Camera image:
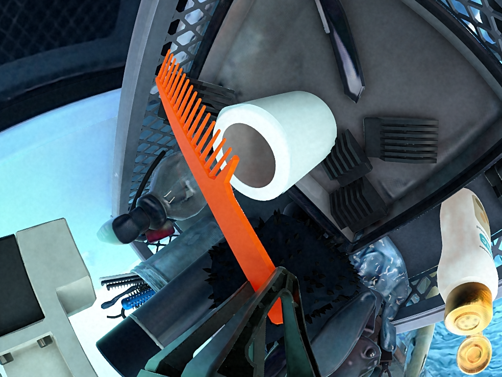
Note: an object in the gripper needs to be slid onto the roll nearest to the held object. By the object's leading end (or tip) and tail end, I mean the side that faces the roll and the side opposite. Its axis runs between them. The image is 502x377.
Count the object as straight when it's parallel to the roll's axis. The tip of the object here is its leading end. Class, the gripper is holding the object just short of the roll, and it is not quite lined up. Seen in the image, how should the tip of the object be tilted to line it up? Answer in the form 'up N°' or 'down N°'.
up 15°
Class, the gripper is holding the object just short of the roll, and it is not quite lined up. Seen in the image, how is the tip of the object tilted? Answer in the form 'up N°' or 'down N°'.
down 15°
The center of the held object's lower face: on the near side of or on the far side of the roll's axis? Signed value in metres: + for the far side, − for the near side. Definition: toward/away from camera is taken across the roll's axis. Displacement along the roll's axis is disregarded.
-0.0017
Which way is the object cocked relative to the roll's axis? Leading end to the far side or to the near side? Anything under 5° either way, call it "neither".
neither
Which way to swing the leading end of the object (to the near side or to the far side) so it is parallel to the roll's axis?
far side
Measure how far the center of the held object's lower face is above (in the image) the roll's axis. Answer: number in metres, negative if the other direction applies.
+0.0051
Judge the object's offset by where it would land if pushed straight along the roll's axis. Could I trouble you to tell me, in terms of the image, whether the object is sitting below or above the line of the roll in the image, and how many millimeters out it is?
Above, 5.1 mm
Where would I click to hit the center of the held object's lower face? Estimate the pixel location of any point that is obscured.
(215, 164)
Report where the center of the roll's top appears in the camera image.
(245, 157)
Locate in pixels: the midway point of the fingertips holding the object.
(270, 280)
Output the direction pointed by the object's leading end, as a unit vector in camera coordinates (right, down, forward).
[0.73, -0.20, 0.66]
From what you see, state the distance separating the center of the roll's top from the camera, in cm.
17.3 cm
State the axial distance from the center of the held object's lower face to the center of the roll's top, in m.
0.0275 m
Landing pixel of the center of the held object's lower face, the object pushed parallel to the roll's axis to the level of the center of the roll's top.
(243, 149)
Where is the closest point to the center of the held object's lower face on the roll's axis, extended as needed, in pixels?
(217, 172)
